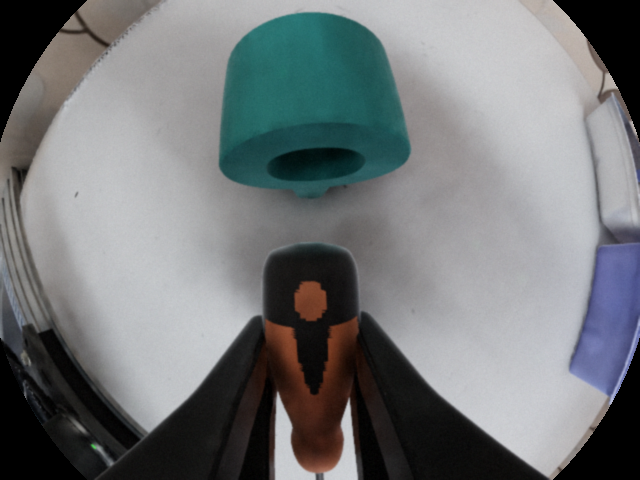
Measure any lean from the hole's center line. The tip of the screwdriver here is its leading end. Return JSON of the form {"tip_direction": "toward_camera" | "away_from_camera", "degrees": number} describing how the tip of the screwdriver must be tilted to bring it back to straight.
{"tip_direction": "away_from_camera", "degrees": 4.3}
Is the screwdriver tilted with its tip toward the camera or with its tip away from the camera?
It's tilted 4.3° with its tip toward the camera.
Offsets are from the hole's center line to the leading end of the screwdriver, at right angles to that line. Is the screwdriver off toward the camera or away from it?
toward
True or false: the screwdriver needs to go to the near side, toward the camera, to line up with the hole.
False
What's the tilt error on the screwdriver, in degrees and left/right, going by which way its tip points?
3.4° right
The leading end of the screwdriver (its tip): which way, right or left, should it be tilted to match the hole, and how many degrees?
Left, 3.4°
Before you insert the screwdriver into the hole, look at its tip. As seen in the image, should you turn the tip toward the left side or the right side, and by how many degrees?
The left side, 3.4 degrees
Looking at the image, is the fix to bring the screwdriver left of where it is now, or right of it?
The fix is to bring it right.
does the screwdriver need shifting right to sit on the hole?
yes
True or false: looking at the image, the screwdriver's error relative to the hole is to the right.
False
